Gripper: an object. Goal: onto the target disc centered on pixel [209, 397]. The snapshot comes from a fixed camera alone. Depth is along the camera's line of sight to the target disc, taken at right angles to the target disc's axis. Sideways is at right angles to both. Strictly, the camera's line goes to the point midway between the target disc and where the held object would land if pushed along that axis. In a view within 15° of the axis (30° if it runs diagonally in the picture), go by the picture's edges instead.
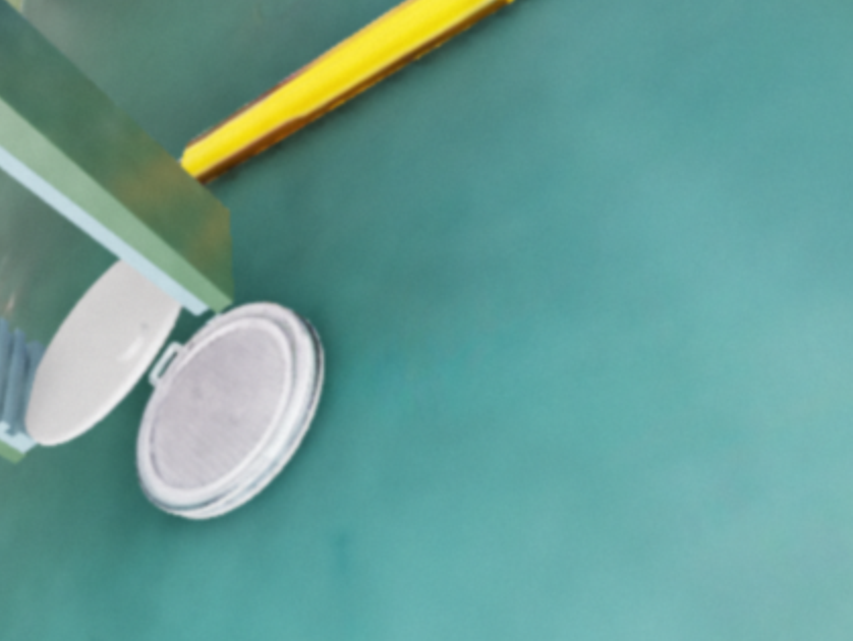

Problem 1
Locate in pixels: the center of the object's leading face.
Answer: x=113, y=331
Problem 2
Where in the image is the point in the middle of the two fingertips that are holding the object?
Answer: x=114, y=338
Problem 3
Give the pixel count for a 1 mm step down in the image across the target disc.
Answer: 5.5
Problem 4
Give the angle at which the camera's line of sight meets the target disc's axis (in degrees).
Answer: 56
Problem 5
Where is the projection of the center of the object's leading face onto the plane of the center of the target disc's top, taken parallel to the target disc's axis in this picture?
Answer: x=200, y=388
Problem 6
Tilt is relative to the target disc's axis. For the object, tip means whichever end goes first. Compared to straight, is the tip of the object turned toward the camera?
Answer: Yes
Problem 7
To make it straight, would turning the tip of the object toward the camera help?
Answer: No
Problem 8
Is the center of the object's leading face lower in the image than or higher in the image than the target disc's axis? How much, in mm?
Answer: 0.5 mm higher
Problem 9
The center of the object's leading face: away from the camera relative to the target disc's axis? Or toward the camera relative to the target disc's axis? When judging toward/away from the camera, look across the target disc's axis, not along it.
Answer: Away
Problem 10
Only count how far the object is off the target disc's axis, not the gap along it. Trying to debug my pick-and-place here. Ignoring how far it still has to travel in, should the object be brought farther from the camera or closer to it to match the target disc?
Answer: Closer
